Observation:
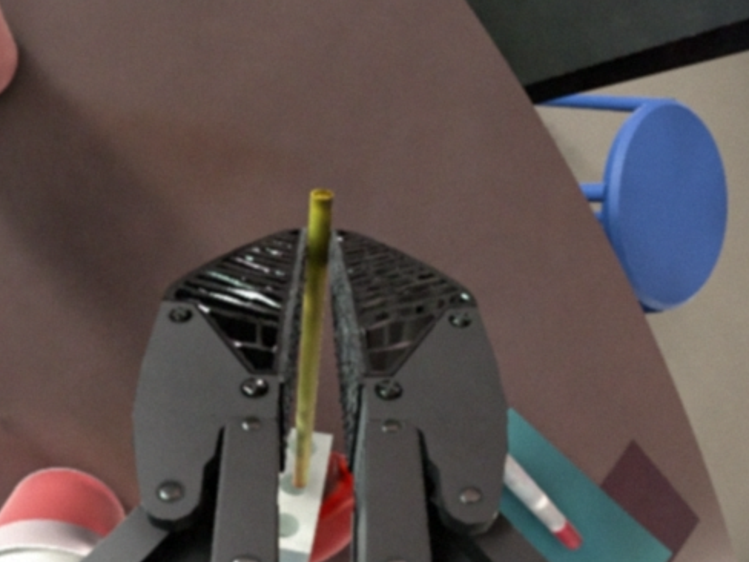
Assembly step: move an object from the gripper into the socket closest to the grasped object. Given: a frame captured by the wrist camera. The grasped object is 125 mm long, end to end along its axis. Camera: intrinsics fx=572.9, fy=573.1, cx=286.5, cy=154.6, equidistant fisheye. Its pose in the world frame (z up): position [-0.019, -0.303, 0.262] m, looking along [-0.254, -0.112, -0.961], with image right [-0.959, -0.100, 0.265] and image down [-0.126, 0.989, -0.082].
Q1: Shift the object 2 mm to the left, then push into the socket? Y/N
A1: No. Tilt the object's tail end 3 deg to the right and 2 deg away from the viewer, pivoting on its leading end. Then make that move, and slide it straight in.

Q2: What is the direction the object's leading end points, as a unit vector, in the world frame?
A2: [-0.18, 0.88, -0.44]

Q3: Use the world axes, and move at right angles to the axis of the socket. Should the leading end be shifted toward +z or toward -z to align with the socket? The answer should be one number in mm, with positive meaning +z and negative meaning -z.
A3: -1

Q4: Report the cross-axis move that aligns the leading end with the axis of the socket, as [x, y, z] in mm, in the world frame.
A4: [2.1, -0.1, -0.9]

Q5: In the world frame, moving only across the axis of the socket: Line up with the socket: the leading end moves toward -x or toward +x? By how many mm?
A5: 2 mm +x

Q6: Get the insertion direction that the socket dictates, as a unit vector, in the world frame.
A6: [-0.12, 0.89, -0.43]

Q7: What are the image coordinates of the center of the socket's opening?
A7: x=294, y=484

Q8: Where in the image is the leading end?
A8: x=300, y=482

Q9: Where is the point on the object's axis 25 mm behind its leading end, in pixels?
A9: x=303, y=443

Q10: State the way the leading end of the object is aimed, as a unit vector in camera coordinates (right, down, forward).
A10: [-0.03, 0.93, 0.37]

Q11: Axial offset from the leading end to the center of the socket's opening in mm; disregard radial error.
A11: 2 mm

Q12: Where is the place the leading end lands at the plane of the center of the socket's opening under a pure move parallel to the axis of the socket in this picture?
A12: x=300, y=485

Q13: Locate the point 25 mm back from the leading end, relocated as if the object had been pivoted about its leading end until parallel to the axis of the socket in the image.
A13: x=307, y=442

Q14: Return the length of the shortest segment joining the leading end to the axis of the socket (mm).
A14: 2
